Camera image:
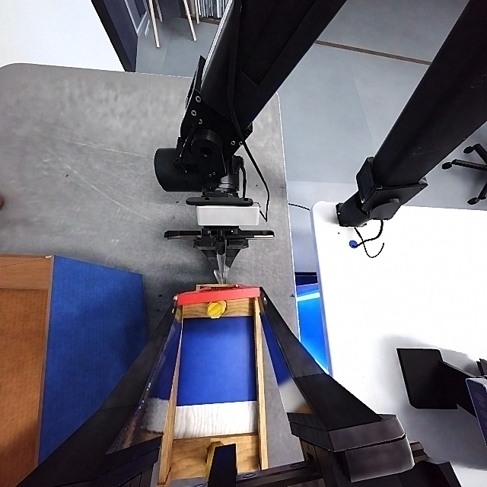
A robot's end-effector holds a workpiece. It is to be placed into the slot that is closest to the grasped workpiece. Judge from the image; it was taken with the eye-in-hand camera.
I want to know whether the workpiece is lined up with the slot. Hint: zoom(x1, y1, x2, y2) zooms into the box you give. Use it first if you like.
zoom(180, 230, 280, 330)
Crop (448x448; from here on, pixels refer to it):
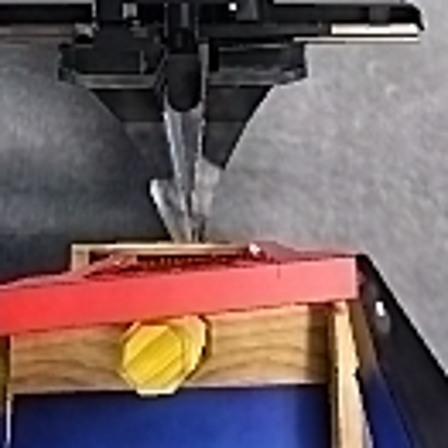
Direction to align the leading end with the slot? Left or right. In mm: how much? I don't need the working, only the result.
Left, 6.3 mm
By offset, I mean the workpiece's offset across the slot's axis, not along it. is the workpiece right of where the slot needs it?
yes
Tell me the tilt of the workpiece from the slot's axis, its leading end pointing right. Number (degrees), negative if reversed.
-1.3
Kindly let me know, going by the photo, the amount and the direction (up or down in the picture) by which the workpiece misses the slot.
Up, 1.6 mm
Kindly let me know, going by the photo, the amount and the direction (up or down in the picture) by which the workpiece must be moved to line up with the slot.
Down, 1.6 mm
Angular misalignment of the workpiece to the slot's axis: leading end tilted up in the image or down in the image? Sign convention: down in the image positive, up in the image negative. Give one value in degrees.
-5.0
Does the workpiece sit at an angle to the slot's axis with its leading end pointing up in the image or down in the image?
Up
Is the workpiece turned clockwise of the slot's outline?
No.
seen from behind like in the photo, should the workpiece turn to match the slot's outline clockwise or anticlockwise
clockwise
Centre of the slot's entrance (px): (174, 266)
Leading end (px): (194, 260)
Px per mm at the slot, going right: 3.3
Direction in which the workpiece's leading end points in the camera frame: [-0.09, 0.21, 0.97]
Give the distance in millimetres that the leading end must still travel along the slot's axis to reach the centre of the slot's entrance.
Unclear from nearly end-on: roughly 1 to 25 mm. A look from the side would help.
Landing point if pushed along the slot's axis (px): (196, 261)
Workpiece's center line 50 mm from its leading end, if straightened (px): (184, 252)
